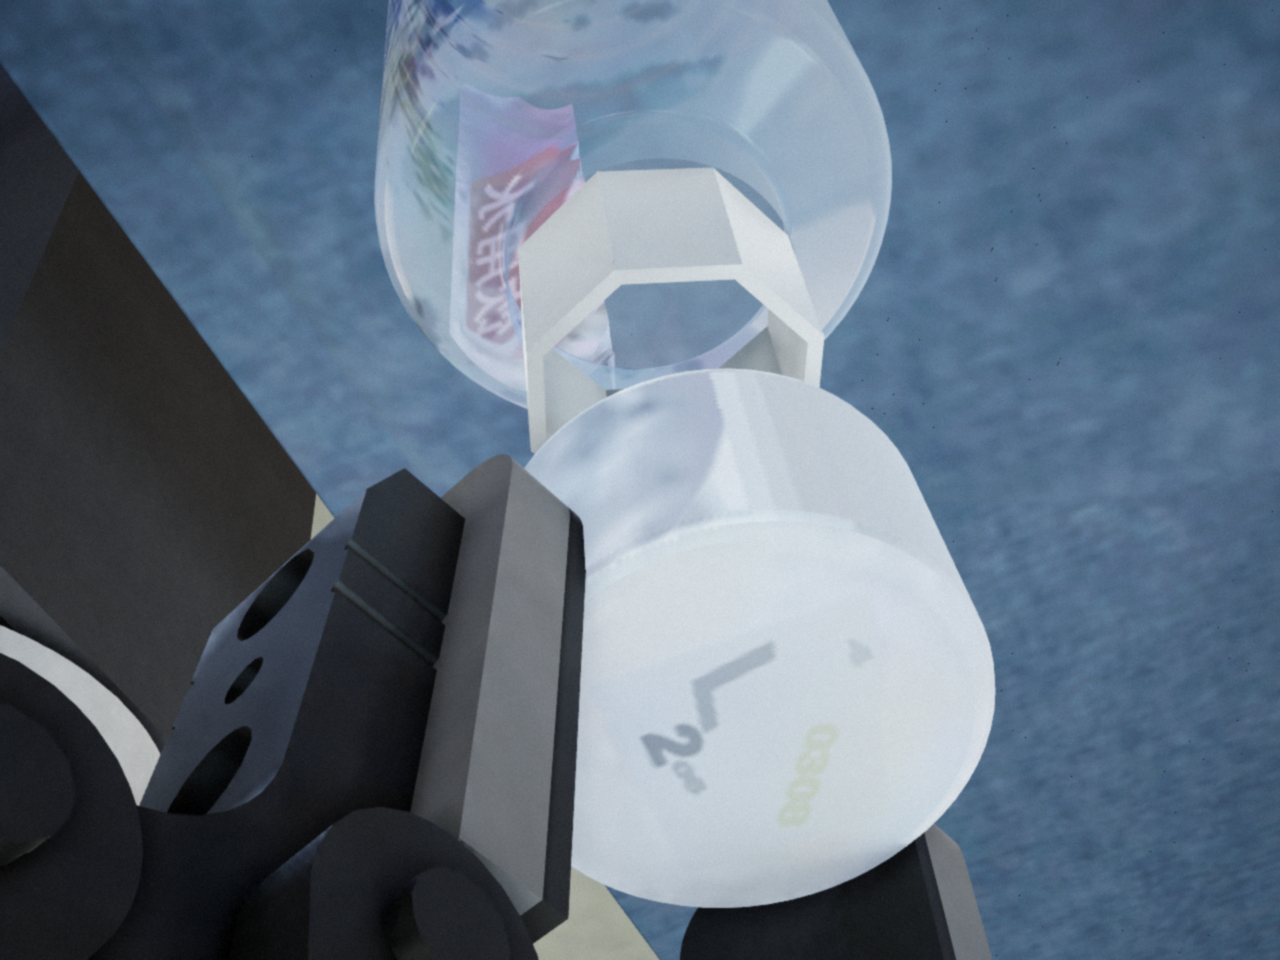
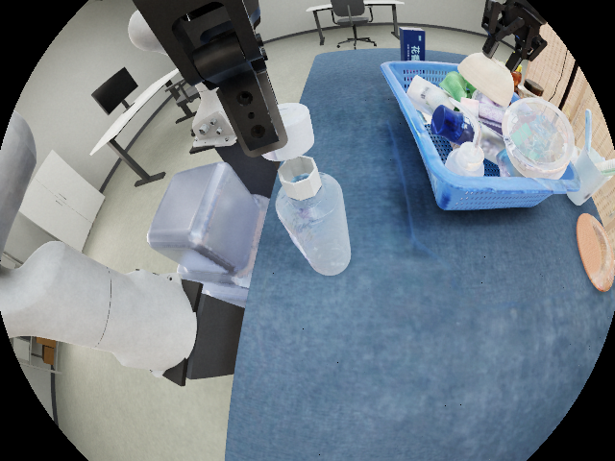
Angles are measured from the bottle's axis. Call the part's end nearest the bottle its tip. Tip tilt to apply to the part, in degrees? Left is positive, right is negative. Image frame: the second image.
-5°
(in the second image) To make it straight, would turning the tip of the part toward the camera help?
No
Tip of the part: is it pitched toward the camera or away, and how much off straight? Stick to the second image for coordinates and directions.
Toward, 4°
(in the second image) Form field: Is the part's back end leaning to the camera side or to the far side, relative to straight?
The back end leans 4° to the far side.
